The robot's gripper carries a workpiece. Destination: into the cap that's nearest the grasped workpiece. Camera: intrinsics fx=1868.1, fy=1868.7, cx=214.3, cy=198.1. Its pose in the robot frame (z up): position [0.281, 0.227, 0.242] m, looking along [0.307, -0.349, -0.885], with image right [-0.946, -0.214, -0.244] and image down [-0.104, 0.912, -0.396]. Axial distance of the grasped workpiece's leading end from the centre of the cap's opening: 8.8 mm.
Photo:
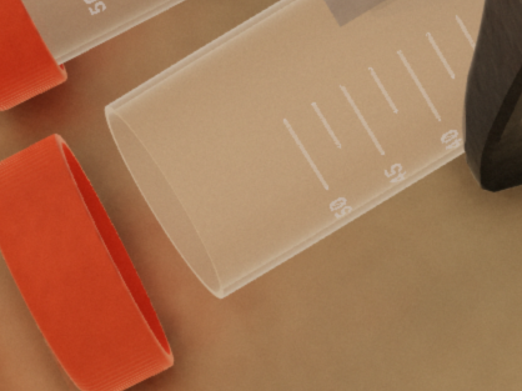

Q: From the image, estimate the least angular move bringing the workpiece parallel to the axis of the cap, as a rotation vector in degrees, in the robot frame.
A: [4, -6, -1]
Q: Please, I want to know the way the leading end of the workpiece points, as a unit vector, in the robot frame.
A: [0.79, 0.61, -0.09]
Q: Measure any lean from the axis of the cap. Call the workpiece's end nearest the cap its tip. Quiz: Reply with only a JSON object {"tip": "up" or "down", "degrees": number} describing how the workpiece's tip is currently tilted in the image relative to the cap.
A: {"tip": "down", "degrees": 4}
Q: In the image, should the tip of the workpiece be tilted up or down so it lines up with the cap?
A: up
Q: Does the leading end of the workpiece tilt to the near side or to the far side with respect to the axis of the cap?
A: far side
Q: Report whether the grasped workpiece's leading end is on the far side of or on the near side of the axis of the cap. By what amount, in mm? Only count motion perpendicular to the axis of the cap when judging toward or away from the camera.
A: Unclear from this view: probably between 10.0 mm to the near side and 1.0 mm to the far side. I'd look again from closer, or from another side.
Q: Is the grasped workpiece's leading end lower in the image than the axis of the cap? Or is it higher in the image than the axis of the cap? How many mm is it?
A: higher, 2.6 mm
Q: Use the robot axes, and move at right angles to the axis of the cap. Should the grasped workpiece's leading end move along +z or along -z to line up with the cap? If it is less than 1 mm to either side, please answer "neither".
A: -z
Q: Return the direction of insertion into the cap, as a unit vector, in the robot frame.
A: [0.80, 0.60, 0.03]
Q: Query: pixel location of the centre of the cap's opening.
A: (116, 248)
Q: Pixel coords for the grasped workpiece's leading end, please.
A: (164, 202)
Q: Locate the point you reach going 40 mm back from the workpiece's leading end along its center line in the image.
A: (425, 44)
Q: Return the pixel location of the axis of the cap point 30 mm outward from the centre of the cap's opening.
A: (315, 147)
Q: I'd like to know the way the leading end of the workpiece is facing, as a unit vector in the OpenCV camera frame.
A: [-0.85, 0.51, 0.11]
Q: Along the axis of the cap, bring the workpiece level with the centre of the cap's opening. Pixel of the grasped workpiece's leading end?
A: (106, 231)
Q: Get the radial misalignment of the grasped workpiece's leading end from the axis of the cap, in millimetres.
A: 3.9 mm
